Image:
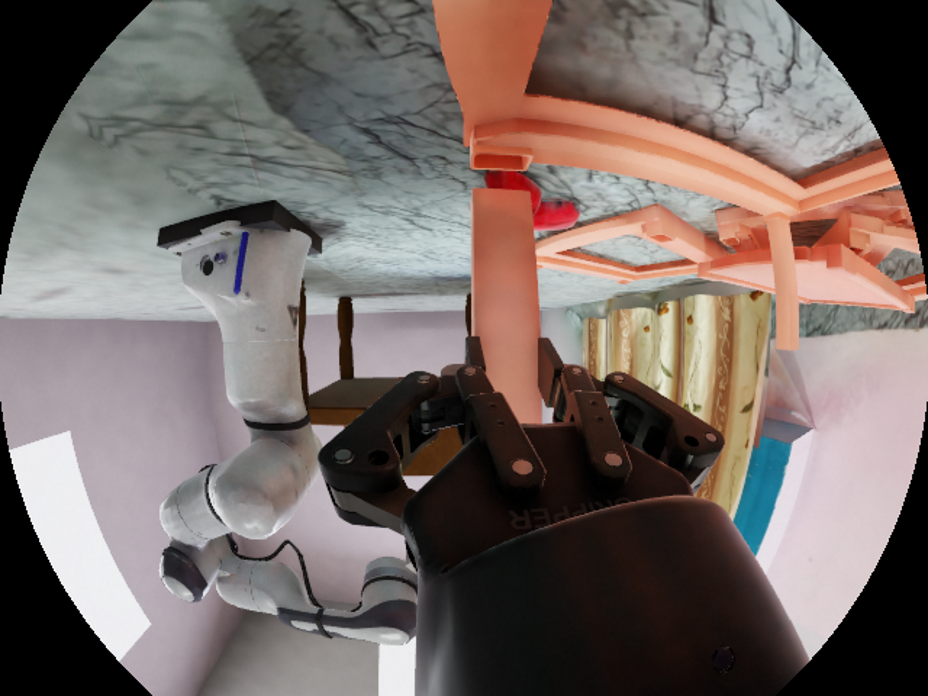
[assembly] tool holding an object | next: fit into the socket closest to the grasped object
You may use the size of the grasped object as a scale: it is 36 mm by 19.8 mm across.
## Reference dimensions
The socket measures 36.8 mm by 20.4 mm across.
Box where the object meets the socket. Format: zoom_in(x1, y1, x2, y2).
zoom_in(340, 50, 730, 440)
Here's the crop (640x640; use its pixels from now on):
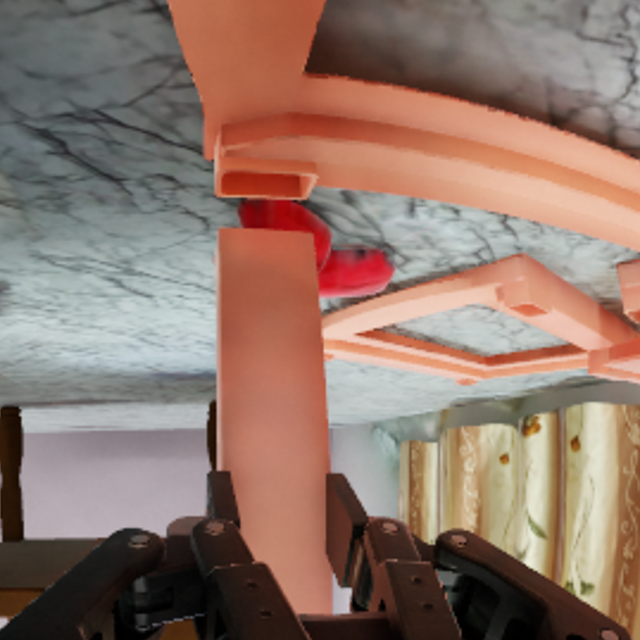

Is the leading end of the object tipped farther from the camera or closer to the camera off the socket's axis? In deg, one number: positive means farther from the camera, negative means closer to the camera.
10

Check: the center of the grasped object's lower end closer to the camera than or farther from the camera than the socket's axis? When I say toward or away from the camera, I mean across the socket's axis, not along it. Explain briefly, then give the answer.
Leading end at (263, 243), socket at (265, 184)
Gap along the axis ≈ 31.0 mm
Pushed straight in, it lands at (259, 176)
Its miss has a component of 8.7 px closer to the camera
Scale that way ≈ 1.18 px/mm
Offset = 8.7 / 1.18 = 7.4 mm
Answer: closer

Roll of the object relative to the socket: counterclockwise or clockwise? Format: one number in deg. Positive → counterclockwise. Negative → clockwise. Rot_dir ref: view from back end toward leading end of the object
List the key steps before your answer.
Across its leading end, its midline runs from (216, 241) to (308, 246)
Matched to the socket, that would run from (216, 241) to (309, 246)
So it's rolled about 1° clockwise
Answer: -1

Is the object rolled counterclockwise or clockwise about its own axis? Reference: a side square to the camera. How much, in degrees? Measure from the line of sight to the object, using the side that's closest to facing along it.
clockwise, 10°

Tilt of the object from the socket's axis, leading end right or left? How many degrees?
0°

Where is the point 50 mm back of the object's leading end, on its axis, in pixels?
(268, 362)

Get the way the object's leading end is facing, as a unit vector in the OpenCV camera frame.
[0.00, -0.99, 0.12]

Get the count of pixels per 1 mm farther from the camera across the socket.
1.2

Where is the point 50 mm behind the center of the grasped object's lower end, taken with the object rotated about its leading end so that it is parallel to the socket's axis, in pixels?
(268, 368)
